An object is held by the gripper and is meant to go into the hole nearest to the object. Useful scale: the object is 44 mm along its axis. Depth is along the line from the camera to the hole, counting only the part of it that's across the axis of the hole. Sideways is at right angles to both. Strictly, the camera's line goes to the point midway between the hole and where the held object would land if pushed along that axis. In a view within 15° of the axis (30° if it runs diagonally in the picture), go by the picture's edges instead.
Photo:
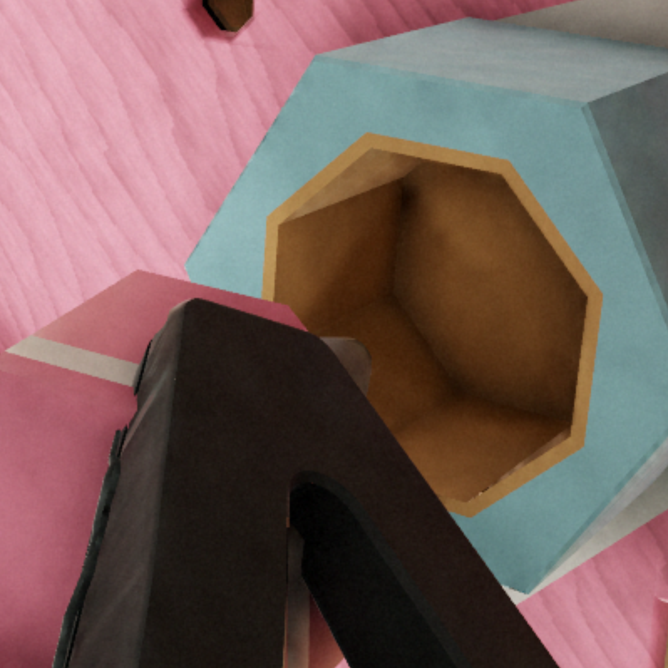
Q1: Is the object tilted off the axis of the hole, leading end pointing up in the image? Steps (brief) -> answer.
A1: Leading end at [352, 358]
30 mm back along its center line: [168, 510]
If it were straight, that would be at [155, 463]
The difference has a component of 47.7 px down in the image
At about 13.29 px/mm, that's 47.7 / 13.29 = 3.6 mm
Its tail end leans asin(3.6 / 30) = 7° that way, so its leading end points up in the image
So: Yes
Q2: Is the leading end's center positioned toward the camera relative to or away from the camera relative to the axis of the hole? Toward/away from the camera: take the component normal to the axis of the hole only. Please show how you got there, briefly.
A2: Leading end at [352, 358], hole at [419, 327]
Gap along the axis ≈ 14.7 mm
Pushed straight in, it lands at [428, 317]
Its miss has a component of 13.1 px toward the camera
Scale that way ≈ 8.92 px/mm
Offset = 13.1 / 8.92 = 1.5 mm
So: Toward
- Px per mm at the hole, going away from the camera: 8.9
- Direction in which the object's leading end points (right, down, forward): [0.51, -0.35, 0.78]
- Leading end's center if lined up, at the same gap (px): [342, 368]
